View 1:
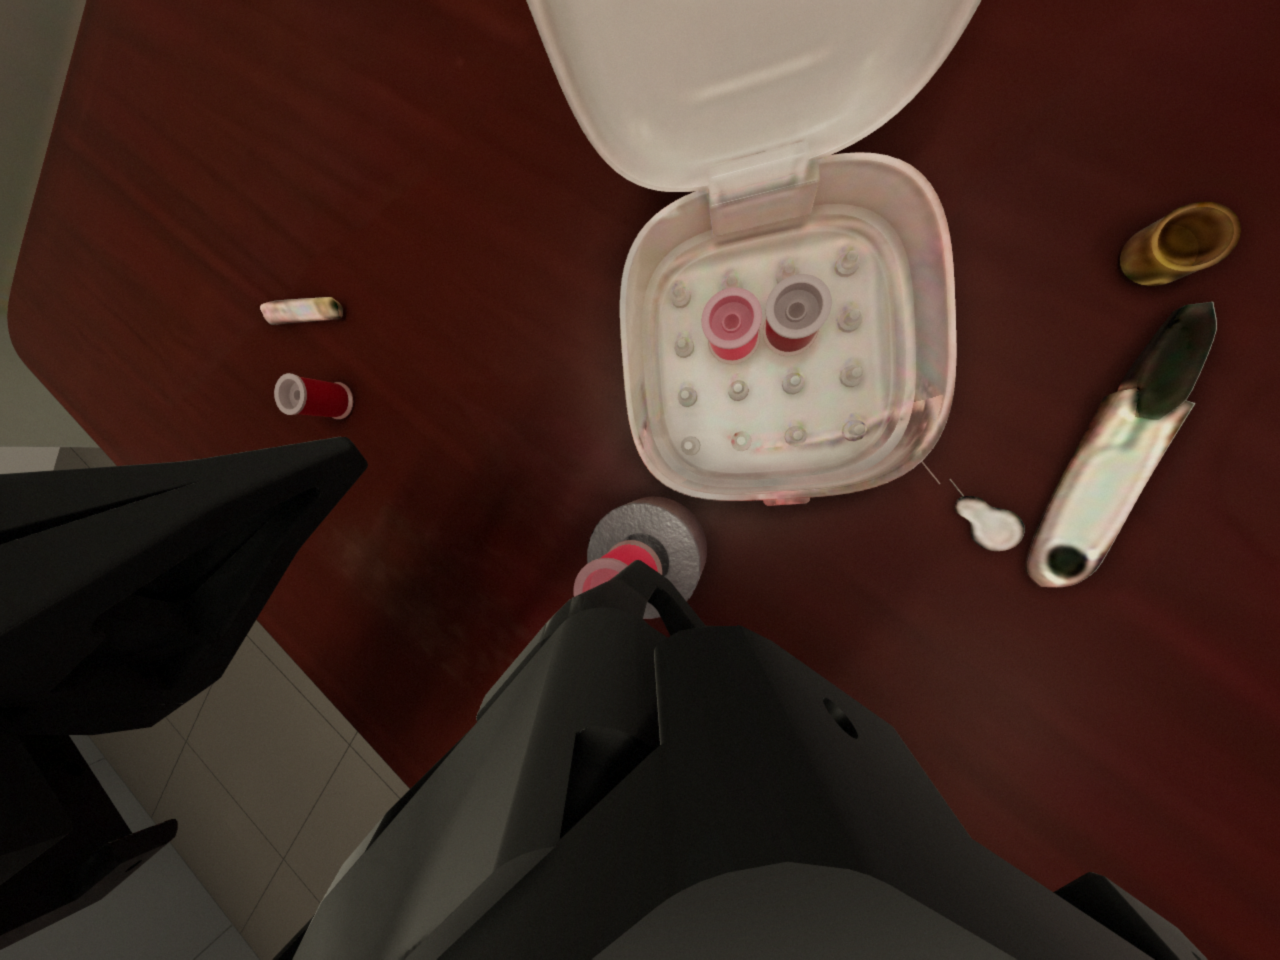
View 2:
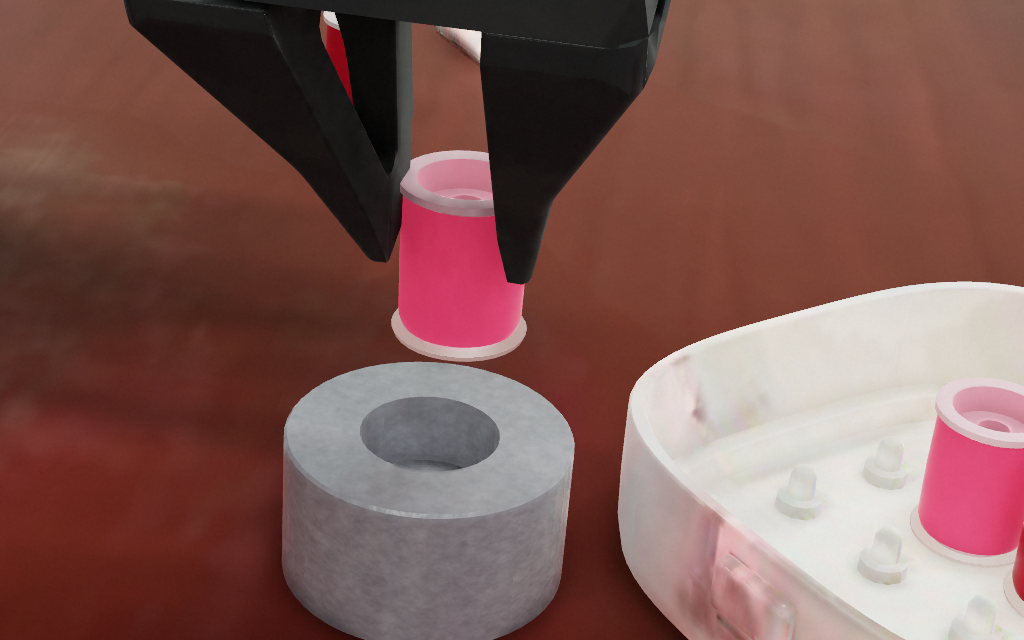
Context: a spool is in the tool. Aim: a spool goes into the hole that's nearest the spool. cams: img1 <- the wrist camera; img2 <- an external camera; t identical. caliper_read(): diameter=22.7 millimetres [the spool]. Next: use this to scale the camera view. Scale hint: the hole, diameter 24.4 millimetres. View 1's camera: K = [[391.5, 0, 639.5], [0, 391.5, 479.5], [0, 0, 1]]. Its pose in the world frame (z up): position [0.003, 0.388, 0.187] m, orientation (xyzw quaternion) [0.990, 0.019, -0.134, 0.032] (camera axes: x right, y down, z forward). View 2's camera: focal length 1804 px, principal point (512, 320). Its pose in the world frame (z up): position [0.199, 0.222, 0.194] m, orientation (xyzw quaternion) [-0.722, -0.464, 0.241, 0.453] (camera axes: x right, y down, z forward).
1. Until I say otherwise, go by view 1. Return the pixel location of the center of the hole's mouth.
(641, 561)
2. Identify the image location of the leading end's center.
(633, 569)
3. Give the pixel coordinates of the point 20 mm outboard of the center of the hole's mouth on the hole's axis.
(627, 575)
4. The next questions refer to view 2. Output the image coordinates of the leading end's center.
(458, 328)
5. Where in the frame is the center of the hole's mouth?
(430, 432)
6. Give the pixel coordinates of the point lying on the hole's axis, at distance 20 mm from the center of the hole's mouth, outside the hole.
(436, 332)
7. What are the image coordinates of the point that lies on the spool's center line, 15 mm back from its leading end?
(463, 248)
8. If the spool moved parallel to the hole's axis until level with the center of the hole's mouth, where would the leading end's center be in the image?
(451, 437)
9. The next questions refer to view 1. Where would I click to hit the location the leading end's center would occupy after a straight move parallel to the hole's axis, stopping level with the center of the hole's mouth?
(647, 555)
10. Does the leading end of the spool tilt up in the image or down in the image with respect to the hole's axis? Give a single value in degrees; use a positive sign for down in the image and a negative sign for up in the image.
0
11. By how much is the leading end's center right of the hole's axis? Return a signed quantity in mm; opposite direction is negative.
2.8
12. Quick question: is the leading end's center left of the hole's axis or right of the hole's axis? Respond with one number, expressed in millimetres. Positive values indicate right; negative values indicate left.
2.8
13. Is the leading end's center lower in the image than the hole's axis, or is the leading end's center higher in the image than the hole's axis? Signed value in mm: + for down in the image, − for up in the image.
-2.8
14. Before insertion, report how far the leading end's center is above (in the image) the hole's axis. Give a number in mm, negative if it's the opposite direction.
2.8
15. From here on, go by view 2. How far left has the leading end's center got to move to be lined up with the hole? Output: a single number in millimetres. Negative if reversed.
3.8
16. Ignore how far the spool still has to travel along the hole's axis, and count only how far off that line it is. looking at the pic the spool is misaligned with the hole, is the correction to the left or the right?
to the left
